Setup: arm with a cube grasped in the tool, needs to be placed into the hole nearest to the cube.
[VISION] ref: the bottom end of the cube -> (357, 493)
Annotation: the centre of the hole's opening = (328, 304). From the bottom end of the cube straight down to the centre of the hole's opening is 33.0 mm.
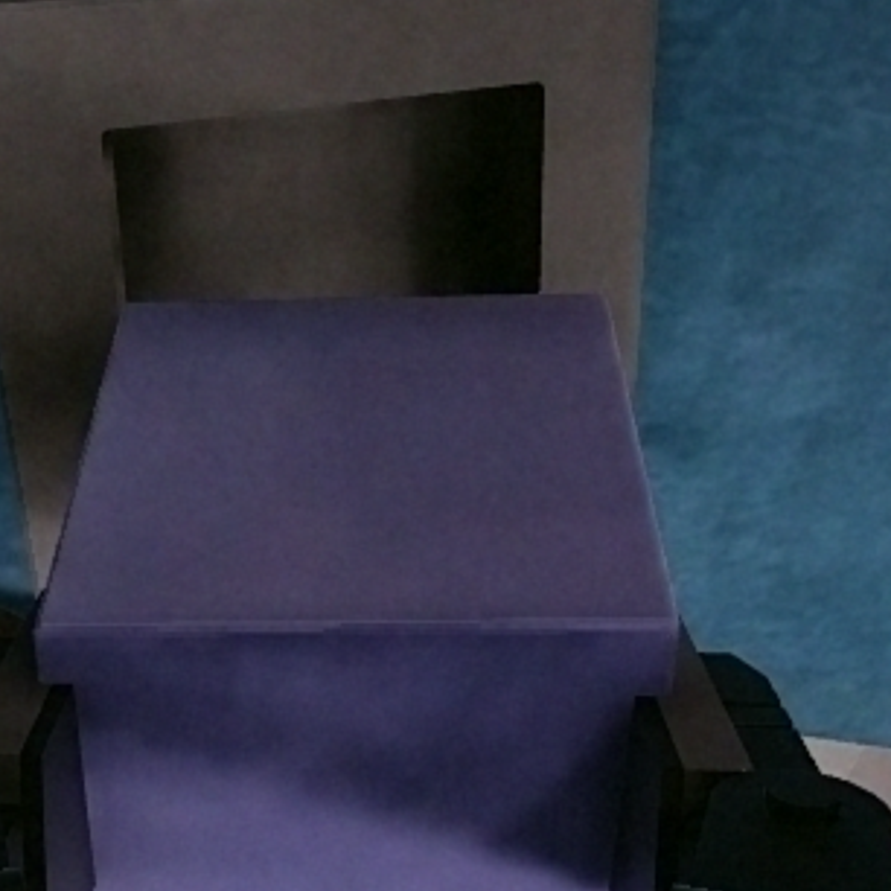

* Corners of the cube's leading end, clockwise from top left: (110, 289), (607, 291), (574, 671), (146, 665)
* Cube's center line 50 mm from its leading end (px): (347, 836)
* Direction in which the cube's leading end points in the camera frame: [0.04, -0.53, 0.84]
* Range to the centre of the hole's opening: 21.0 cm
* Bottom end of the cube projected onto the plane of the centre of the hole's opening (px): (326, 345)

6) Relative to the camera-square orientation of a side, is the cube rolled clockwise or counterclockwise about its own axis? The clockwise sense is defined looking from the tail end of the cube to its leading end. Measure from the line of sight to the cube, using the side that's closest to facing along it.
Counterclockwise

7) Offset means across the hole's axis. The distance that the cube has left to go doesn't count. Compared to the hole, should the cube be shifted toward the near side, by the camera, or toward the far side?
Toward the near side, 5.8 mm.

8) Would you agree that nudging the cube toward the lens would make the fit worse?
No

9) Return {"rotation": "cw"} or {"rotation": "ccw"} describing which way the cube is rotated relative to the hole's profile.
{"rotation": "cw"}

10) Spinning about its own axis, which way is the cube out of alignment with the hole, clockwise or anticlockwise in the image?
It's out clockwise.

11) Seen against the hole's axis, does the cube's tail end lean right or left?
Left
